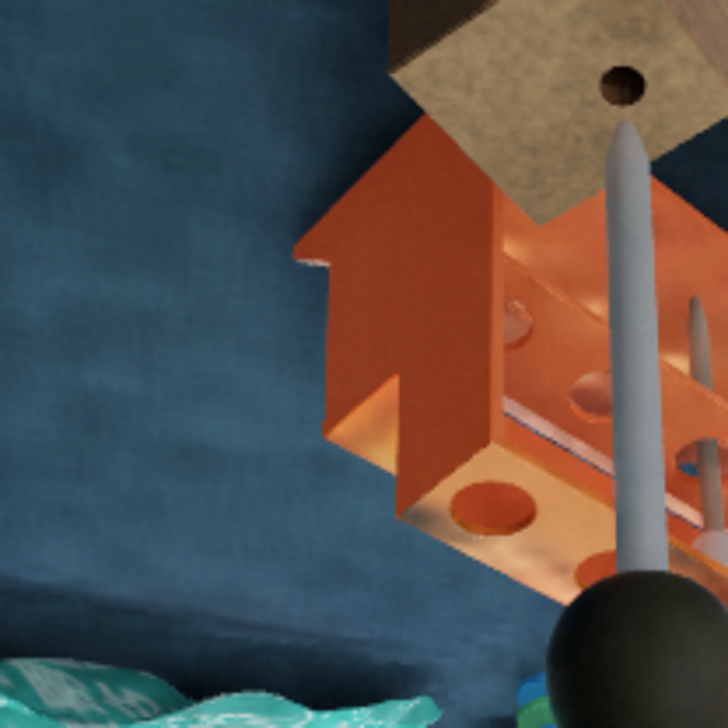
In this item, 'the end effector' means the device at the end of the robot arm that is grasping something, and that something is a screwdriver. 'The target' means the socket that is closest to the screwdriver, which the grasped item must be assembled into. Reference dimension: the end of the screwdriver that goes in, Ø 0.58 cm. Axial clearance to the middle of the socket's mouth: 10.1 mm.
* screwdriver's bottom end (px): (625, 128)
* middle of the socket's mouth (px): (622, 86)
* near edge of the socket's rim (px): (621, 65)
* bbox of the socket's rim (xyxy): [598, 66, 645, 106]
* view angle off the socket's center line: 38 degrees
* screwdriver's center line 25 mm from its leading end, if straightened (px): (633, 265)
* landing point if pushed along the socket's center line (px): (622, 76)
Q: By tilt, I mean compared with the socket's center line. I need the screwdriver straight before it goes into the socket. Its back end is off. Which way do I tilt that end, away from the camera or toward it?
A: Away from the camera.
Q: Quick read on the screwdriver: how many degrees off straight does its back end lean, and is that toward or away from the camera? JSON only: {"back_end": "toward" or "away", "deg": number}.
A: {"back_end": "toward", "deg": 2}
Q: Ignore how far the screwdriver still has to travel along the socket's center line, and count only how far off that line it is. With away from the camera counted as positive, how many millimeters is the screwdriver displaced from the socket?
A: -2 mm
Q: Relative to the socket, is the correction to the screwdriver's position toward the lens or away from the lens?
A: Away from the lens
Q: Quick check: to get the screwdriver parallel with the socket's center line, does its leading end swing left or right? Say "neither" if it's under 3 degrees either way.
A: neither
